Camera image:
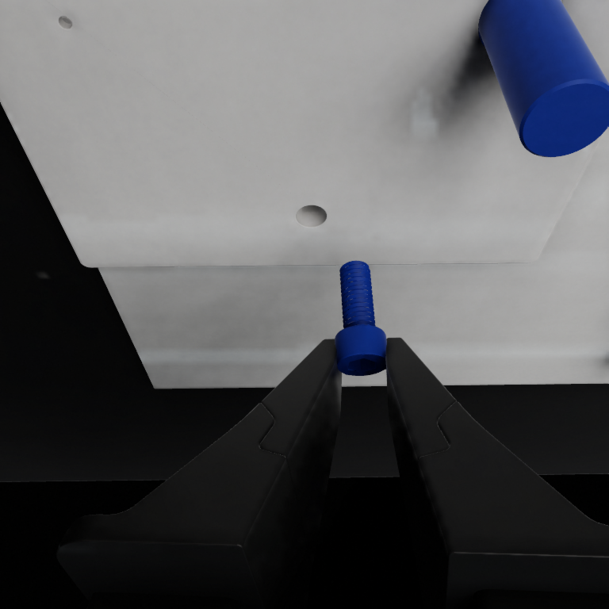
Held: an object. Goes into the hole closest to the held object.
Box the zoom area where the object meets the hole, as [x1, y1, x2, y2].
[210, 110, 480, 380]
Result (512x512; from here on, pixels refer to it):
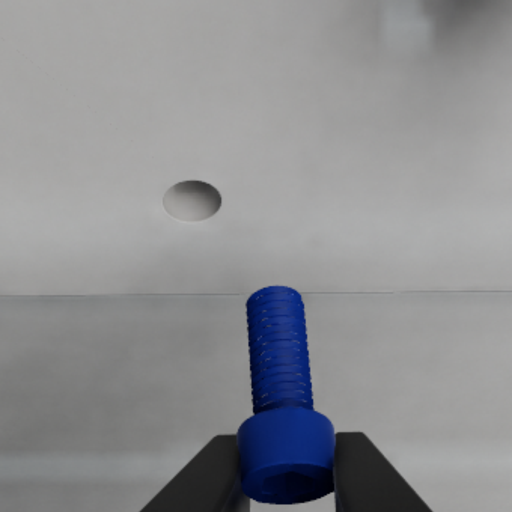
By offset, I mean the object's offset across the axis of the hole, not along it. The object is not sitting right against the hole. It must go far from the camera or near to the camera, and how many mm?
Far from the camera, by 3.1 mm.
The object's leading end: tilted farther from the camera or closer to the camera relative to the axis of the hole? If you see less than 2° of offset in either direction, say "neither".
Closer
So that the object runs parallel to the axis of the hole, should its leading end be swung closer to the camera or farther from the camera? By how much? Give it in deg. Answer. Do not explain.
4° farther
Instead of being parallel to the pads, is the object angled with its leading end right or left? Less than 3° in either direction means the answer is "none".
Left
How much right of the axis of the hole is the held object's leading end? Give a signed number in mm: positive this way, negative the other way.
11.4
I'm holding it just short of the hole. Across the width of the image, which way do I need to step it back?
To the left.
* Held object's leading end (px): [274, 302]
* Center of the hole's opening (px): [191, 202]
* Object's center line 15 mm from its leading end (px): [282, 395]
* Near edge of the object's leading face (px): [274, 285]
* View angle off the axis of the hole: 45°
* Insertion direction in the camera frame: [-0.01, -0.81, 0.59]
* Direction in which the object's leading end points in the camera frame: [-0.02, -0.85, 0.52]
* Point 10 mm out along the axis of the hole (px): [193, 249]
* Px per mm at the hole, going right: 6.4
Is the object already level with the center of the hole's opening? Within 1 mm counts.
No
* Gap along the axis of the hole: 23.7 mm
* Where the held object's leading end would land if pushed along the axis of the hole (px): [264, 183]
